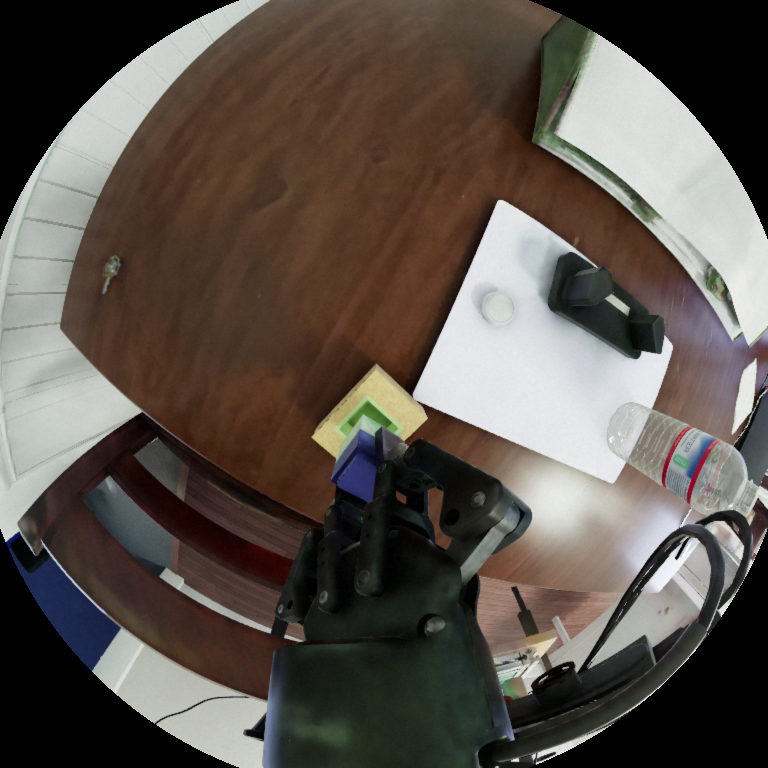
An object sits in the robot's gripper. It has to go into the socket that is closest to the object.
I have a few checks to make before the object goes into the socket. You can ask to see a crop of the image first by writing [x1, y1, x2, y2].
[320, 380, 460, 520]
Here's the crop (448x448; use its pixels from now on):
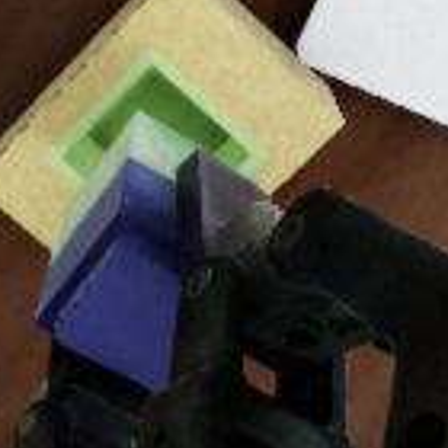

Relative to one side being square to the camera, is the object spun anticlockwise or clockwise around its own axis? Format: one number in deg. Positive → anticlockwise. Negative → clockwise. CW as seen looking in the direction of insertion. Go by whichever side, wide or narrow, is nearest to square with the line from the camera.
-27

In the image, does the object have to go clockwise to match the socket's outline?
Yes.

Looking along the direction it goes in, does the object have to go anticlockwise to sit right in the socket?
No

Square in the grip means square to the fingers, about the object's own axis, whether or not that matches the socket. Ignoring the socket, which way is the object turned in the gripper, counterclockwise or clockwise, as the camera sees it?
It's turned counterclockwise in the gripper.

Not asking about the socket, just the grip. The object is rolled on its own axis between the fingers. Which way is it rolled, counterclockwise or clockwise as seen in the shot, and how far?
Counterclockwise, 9°

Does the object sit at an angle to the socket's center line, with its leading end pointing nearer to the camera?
Yes

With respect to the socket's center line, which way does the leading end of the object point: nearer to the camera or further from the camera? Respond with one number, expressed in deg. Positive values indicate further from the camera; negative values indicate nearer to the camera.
-9

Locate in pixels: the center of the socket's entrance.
(155, 156)

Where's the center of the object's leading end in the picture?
(160, 197)

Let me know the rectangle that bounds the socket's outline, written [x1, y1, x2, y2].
[60, 63, 252, 243]

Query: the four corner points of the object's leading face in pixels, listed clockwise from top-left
(137, 108), (261, 181), (181, 277), (62, 212)

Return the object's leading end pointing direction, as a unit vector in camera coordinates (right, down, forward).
[0.01, -0.35, 0.94]

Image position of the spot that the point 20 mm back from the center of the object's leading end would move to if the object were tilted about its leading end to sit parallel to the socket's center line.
(156, 237)

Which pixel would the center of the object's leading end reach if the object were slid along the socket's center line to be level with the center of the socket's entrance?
(164, 158)

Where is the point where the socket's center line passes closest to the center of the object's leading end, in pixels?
(150, 196)
